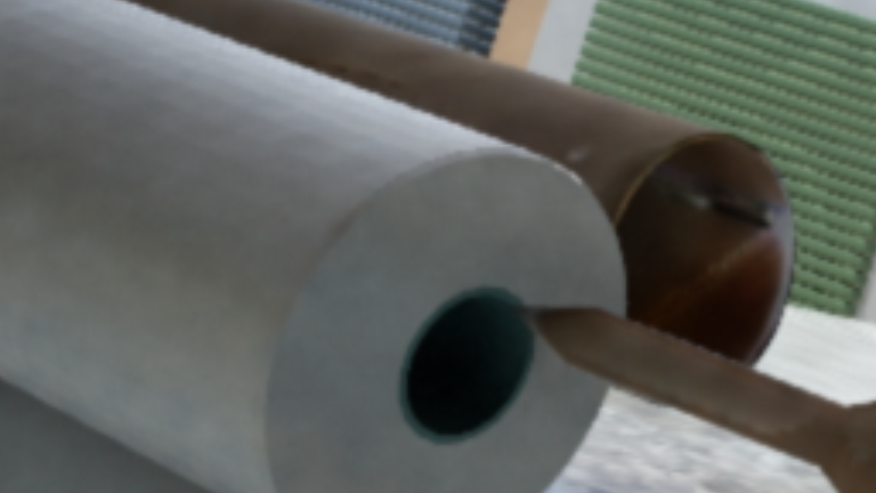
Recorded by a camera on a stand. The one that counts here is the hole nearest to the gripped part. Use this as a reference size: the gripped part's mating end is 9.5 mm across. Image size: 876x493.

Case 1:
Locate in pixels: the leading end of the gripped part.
[506, 305]
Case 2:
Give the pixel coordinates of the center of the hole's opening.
[470, 365]
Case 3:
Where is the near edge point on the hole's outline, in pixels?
[417, 344]
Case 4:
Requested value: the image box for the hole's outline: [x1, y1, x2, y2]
[407, 295, 527, 435]
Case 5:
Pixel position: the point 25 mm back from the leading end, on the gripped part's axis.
[797, 422]
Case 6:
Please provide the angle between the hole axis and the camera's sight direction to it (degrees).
48°
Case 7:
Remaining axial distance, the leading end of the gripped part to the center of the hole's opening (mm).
1.3 mm
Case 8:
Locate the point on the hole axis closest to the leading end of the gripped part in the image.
[483, 371]
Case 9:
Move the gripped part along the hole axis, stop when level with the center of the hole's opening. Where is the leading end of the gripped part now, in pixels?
[493, 300]
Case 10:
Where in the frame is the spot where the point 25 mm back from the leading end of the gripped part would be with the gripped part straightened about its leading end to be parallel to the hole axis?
[769, 418]
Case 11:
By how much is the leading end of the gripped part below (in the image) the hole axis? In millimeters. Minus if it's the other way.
-5.3
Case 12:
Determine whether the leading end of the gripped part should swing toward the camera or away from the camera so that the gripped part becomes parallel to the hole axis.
Away
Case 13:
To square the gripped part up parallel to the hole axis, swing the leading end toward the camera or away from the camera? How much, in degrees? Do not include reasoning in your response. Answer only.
Away, 10°
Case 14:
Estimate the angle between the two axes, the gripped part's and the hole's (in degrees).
11°
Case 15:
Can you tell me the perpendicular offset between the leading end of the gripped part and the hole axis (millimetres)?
5.4 mm
